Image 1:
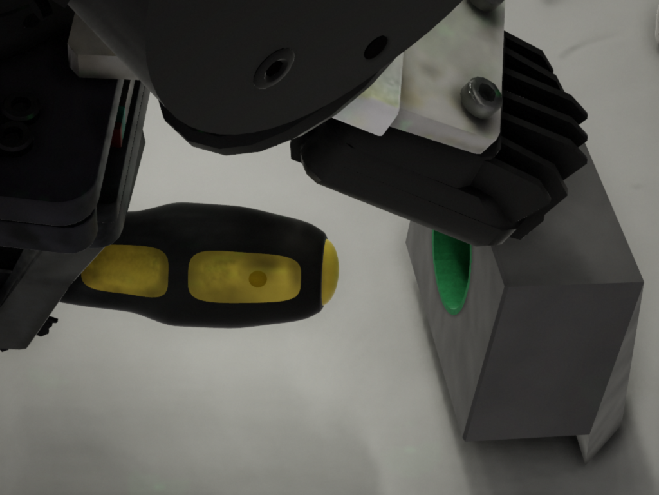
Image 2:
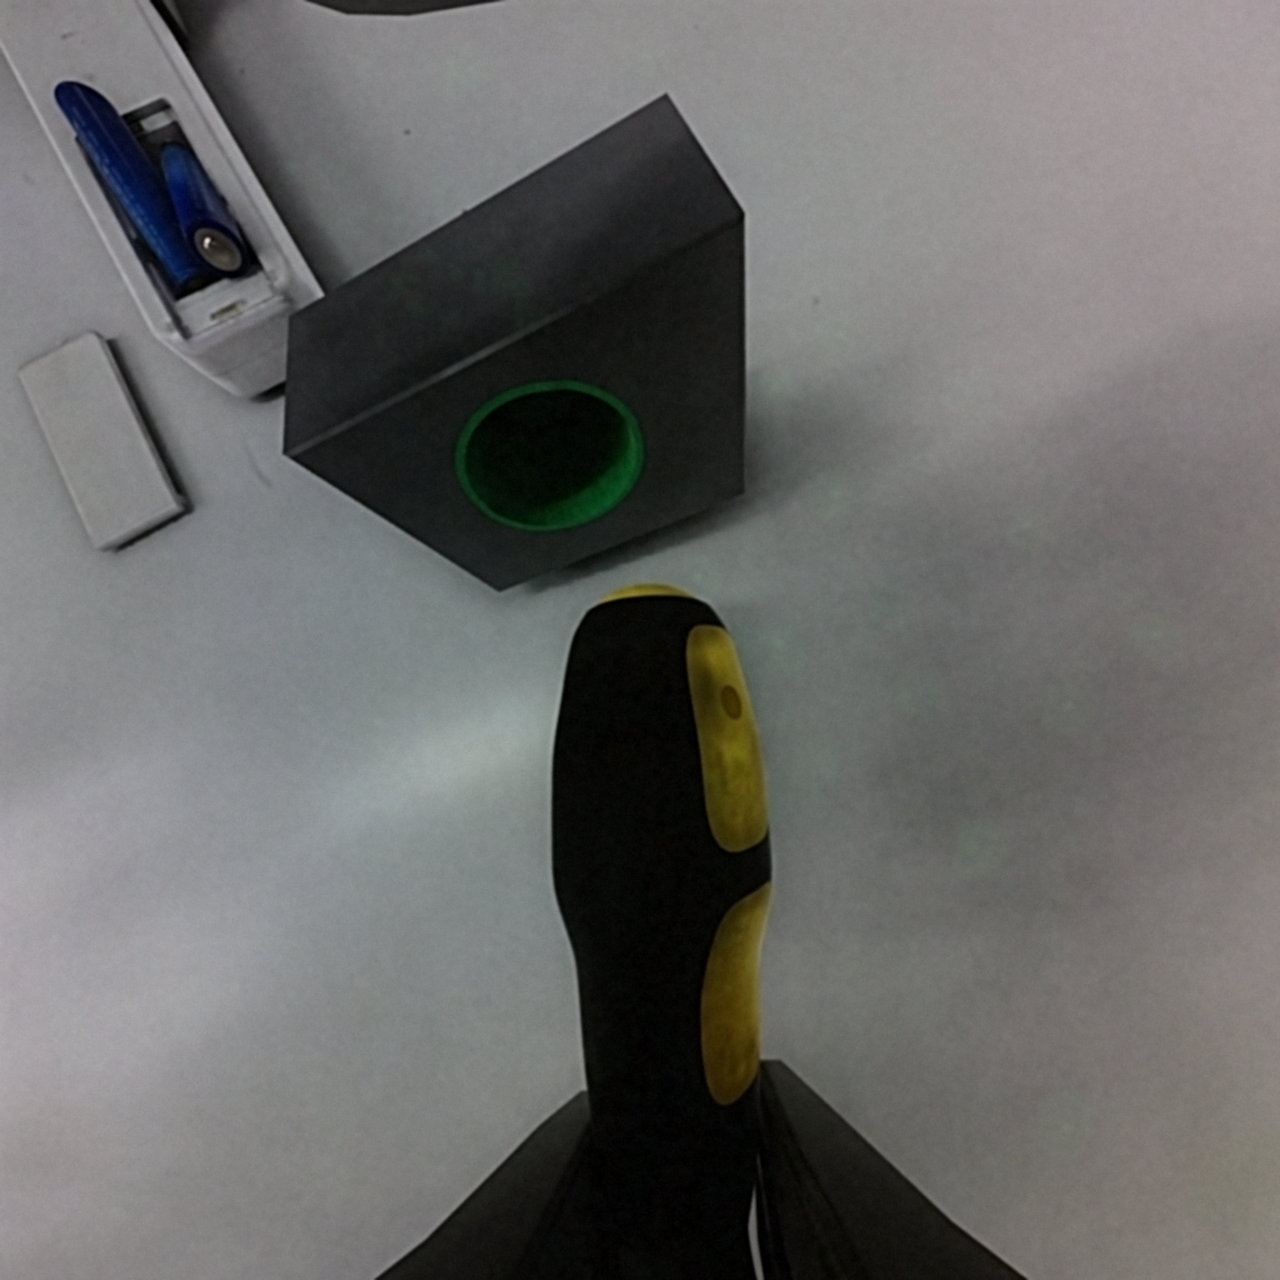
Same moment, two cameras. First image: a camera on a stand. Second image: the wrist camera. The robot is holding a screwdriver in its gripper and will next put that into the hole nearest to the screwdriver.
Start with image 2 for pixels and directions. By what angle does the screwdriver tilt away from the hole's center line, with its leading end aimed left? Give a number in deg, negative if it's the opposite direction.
-13
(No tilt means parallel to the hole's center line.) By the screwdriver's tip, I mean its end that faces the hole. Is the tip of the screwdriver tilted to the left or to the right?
The tip is tilted to the right.
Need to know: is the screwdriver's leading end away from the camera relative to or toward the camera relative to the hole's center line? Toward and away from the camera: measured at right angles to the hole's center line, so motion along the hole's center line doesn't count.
toward
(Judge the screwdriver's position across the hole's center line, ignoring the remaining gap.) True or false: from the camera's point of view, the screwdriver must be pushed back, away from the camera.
True
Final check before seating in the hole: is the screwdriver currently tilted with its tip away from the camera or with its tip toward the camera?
It is tilted with its tip 11° toward the camera.
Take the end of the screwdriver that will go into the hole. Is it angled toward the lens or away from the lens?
Toward the lens
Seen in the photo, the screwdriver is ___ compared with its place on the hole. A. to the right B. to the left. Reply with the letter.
A
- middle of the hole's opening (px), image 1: (451, 245)
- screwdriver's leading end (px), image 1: (338, 272)
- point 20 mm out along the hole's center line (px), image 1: (360, 248)
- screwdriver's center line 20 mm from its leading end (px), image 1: (242, 267)
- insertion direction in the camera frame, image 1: [0.98, -0.03, 0.21]
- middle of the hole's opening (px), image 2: (555, 470)
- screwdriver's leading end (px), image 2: (646, 588)
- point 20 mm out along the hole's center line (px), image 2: (582, 575)
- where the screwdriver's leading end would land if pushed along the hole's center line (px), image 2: (600, 441)
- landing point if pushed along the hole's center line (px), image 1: (461, 268)
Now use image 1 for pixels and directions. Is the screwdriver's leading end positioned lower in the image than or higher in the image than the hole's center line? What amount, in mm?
5 mm lower
